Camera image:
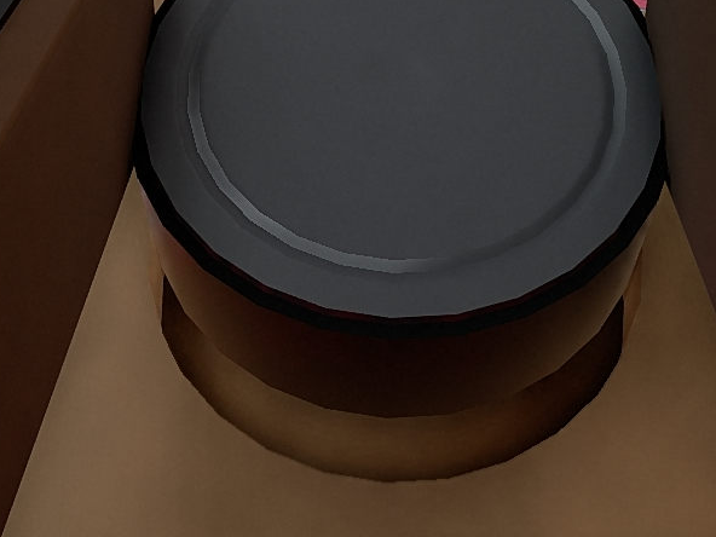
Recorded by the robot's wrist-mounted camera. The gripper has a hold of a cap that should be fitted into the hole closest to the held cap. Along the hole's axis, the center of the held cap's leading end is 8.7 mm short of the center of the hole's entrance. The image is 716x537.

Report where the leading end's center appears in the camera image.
(396, 196)
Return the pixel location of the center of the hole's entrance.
(395, 239)
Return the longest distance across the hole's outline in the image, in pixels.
495
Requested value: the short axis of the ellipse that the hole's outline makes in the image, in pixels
431
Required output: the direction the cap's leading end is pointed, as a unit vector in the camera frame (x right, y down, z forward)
[-0.01, 0.60, 0.80]
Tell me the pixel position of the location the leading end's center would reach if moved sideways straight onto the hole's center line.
(399, 178)
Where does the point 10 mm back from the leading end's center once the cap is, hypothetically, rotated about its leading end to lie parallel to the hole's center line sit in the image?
(400, 115)
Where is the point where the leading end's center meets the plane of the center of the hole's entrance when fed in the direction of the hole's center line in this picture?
(393, 257)
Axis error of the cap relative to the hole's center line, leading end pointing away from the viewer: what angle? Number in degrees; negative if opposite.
1
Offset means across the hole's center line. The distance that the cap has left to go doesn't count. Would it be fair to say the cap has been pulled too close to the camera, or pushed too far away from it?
pulled
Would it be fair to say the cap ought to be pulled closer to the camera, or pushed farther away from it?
pushed
